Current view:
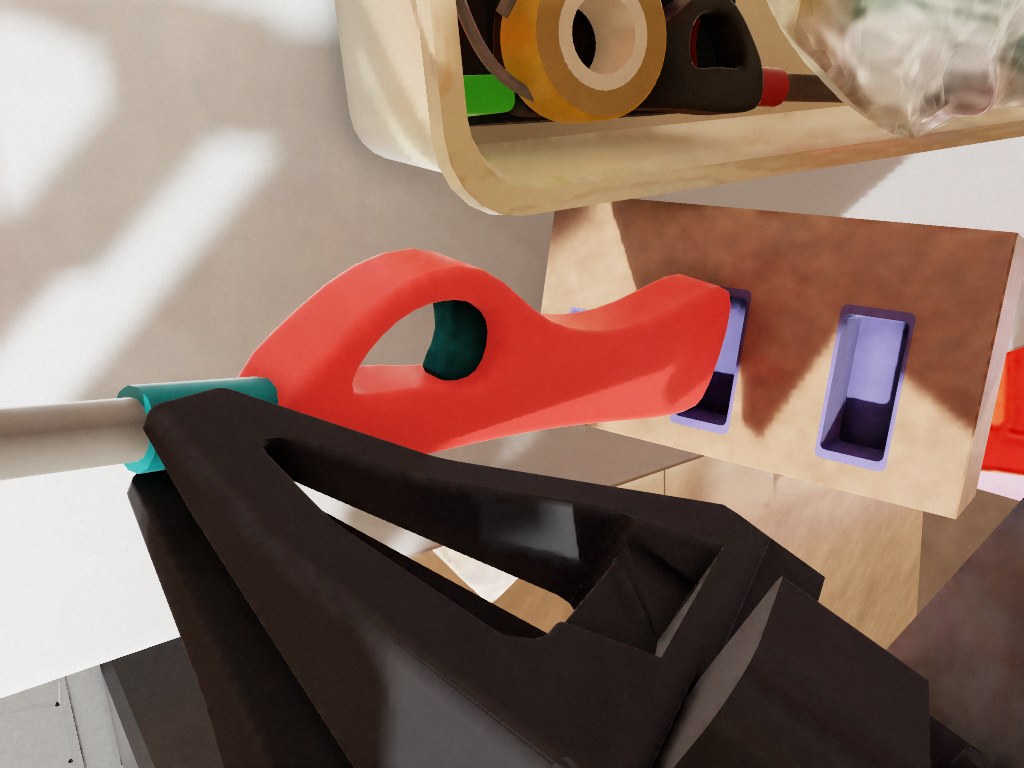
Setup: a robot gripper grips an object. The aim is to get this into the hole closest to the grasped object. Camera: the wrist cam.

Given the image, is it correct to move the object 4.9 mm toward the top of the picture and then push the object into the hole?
Not yet. That move goes the wrong way. Swing the object's rear end 5° toward the viewer, pivoting on its leading end. Twist it 8° anticlockwise, as seen from its rear end. Shift the object 4.9 mm toward the bottom of the picture. Then push it straight in.

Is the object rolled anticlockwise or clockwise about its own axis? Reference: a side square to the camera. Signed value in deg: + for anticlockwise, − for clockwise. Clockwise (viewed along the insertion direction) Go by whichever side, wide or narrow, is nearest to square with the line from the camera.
-22

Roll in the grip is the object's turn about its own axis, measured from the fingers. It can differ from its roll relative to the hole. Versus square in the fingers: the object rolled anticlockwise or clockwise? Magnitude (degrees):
16° anticlockwise
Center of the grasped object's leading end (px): (699, 341)
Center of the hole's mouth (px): (709, 358)
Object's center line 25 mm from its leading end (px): (654, 344)
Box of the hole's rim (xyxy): [673, 290, 747, 426]
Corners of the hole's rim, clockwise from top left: (693, 290), (747, 298), (725, 426), (673, 414)
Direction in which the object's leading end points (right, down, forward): [0.63, -0.07, 0.77]
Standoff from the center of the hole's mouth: 6.0 mm
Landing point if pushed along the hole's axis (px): (707, 341)
